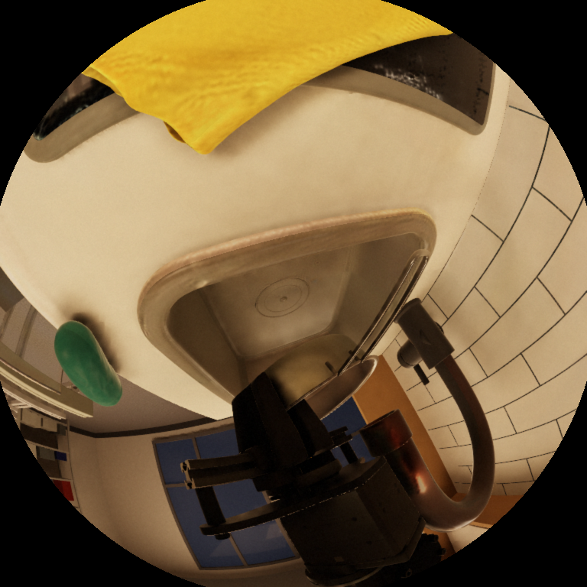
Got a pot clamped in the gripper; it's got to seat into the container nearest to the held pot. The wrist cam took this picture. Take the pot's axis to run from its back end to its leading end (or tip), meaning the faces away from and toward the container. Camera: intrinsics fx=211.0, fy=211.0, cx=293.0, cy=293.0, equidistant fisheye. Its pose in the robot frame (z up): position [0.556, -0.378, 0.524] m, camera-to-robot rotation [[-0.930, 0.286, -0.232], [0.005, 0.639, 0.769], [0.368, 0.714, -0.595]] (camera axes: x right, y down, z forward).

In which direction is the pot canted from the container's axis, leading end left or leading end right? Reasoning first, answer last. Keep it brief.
Leading end at x=299, y=375
30 mm back along its center line: x=323, y=408
If it were straight, that would be at x=316, y=412
The difference has a component of 8.8 px right
At about 1.49 px/mm, that's 8.8 / 1.49 = 5.9 mm
Its back end leans asin(5.9 / 30) = 11° that way, so its leading end points left
So: left

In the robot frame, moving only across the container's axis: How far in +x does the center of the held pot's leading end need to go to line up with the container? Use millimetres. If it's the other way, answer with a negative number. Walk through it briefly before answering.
Move right ≈ 14.9 mm, along [-0.98, -0.19, 0.00]
Move away from the camera ≈ 19.6 mm, along [-0.19, 0.98, 0.00]
x: 14.9 × -0.98 + 19.6 × -0.19 = -18.3 mm
So: -18.3

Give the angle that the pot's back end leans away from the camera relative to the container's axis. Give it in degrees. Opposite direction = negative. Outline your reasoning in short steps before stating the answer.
If it were straight, the pot would be seen about 74° from end-on
It's seen about 69° from end-on
Its back end leans 74 - 69 = 5° toward the camera, so its leading end points away from the camera
So: -5

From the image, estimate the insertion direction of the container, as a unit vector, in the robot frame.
[0.00, 0.00, -1.00]

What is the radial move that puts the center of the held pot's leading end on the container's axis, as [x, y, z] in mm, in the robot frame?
[-18.3, 16.5, 0.0]
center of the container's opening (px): x=312, y=357
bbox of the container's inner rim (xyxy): [138, 226, 440, 409]
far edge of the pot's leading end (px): x=309, y=389
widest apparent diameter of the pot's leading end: 118 px
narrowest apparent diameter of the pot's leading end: 44 px
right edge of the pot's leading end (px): x=345, y=342
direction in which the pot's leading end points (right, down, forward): [-0.52, -0.57, 0.64]
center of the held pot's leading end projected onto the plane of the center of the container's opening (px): x=291, y=357
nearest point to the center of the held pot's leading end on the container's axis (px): x=320, y=373
